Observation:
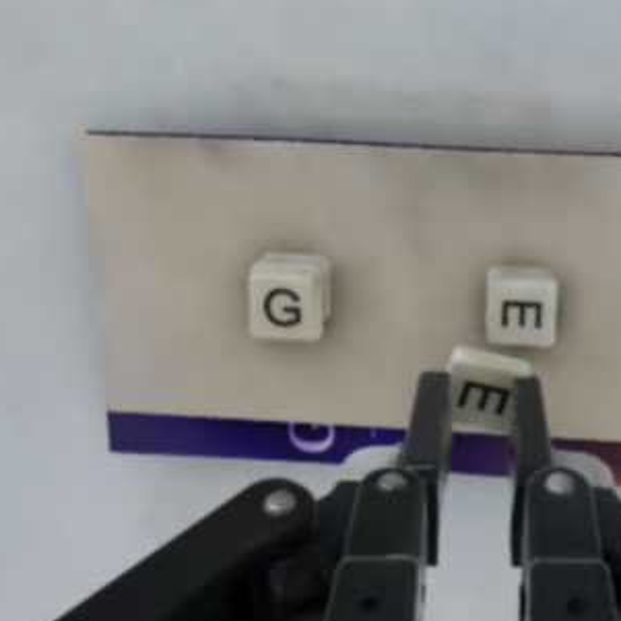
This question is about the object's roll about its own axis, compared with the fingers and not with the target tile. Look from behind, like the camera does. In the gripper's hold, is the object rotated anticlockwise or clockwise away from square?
It's rotated clockwise by 13 degrees.
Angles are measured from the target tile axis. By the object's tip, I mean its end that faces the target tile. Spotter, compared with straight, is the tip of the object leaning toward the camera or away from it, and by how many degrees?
Toward the camera, 9°
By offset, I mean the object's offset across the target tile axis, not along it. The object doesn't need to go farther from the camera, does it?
No, it doesn't.
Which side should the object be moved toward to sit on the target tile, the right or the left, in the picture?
right
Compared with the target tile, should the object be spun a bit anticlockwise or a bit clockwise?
anticlockwise
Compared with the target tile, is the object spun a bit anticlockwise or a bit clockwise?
clockwise
